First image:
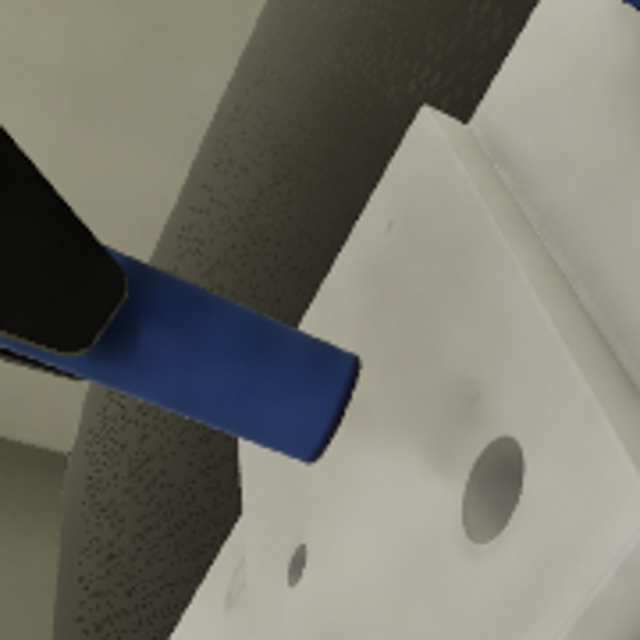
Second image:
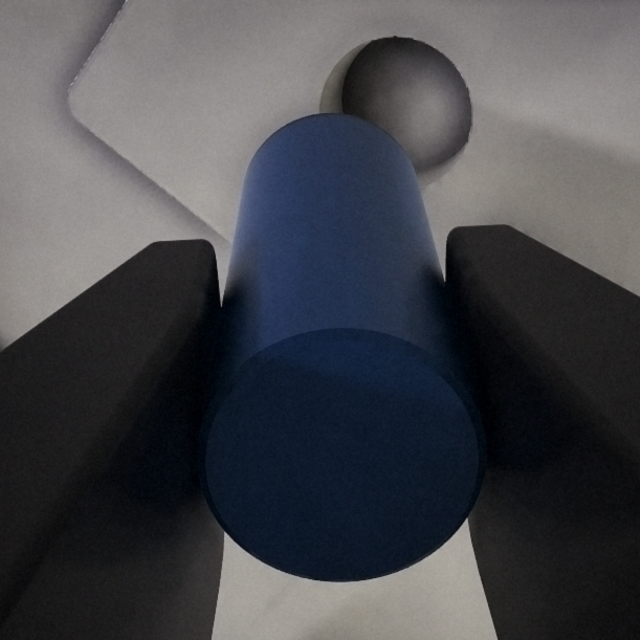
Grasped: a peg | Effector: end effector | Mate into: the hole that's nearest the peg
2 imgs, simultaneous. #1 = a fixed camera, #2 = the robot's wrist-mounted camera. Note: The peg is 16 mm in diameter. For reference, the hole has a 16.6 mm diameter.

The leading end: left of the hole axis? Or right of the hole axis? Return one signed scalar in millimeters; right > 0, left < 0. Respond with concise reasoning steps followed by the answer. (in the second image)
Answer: Leading end at (330,198), hole at (394,115)
Gap along the axis ≈ 27.2 mm
Pushed straight in, it lands at (377,150)
Its miss has a component of 17.5 px left
Scale that way ≈ 8.96 px/mm
Offset = 17.5 / 8.96 = 2.0 mm
Final answer: -2.0
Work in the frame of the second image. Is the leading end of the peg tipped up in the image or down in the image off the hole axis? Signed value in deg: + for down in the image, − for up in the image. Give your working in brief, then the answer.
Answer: Leading end at (330,198)
30 mm back along its center line: (336,330)
If it were straight, that would be at (247,285)
The difference has a component of 43.3 px down in the image
At about 14.04 px/mm, that's 43.3 / 14.04 = 3.1 mm
Its tail end leans asin(3.1 / 30) = 6° that way, so its leading end points up in the image
Final answer: -6
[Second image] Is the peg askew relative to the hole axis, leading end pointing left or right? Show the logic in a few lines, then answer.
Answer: Leading end at (330,198)
30 mm back along its center line: (336,330)
If it were straight, that would be at (247,285)
The difference has a component of 86.6 px right
At about 14.32 px/mm, that's 86.6 / 14.32 = 6.0 mm
Its tail end leans asin(6.0 / 30) = 12° that way, so its leading end points left
Final answer: Left
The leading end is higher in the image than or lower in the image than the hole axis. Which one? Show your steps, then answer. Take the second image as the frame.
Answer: Leading end at (330,198), hole at (394,115)
Gap along the axis ≈ 27.2 mm
Pushed straight in, it lands at (377,150)
Its miss has a component of 35.2 px down in the image
Scale that way ≈ 9.07 px/mm
Offset = 35.2 / 9.07 = 3.9 mm
Final answer: Lower
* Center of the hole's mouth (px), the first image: (491,489)
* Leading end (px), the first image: (337,411)
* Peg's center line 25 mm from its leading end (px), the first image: (149,334)
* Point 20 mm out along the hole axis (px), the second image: (365,144)
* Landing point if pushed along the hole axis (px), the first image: (504,464)
